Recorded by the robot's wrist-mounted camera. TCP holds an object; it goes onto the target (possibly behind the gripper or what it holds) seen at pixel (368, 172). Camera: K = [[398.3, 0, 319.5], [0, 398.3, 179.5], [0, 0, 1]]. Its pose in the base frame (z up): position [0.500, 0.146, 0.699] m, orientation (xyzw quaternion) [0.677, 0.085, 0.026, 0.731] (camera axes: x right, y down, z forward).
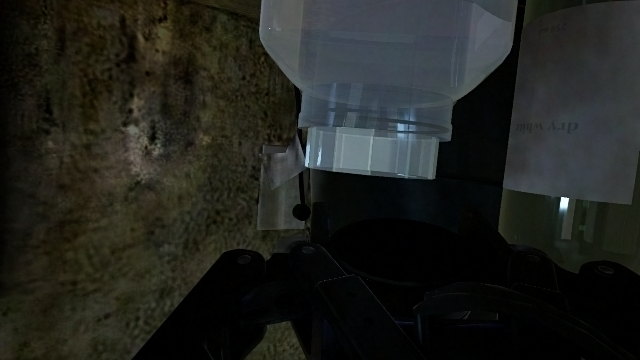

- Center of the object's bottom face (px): (400, 246)
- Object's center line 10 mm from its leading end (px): (398, 269)
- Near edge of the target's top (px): (364, 174)
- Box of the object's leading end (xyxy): [327, 217, 478, 286]
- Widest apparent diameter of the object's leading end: 151 px
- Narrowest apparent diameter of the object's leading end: 67 px
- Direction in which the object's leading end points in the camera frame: [0.01, -0.95, -0.30]
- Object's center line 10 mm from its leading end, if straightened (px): (397, 272)
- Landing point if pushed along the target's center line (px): (408, 176)
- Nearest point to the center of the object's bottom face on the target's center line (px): (362, 241)
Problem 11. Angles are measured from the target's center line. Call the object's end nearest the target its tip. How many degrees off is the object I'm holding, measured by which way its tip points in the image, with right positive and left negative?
-2°
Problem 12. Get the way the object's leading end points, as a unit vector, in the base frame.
[-0.11, 0.22, -0.97]
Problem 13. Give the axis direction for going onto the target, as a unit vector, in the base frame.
[0.00, 0.00, -1.00]
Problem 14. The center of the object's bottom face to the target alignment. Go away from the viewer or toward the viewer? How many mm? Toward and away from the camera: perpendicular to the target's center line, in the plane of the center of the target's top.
Hard to tell from this view: probably between 6 mm toward and 19 mm away. I'd look again from closer, or from another side.
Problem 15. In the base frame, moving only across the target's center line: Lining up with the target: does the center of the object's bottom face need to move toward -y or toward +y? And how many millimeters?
-y, 5 mm
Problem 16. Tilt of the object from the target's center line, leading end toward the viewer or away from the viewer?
Toward
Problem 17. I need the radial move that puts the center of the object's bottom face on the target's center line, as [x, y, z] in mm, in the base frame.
[-13.8, -4.7, 0.0]
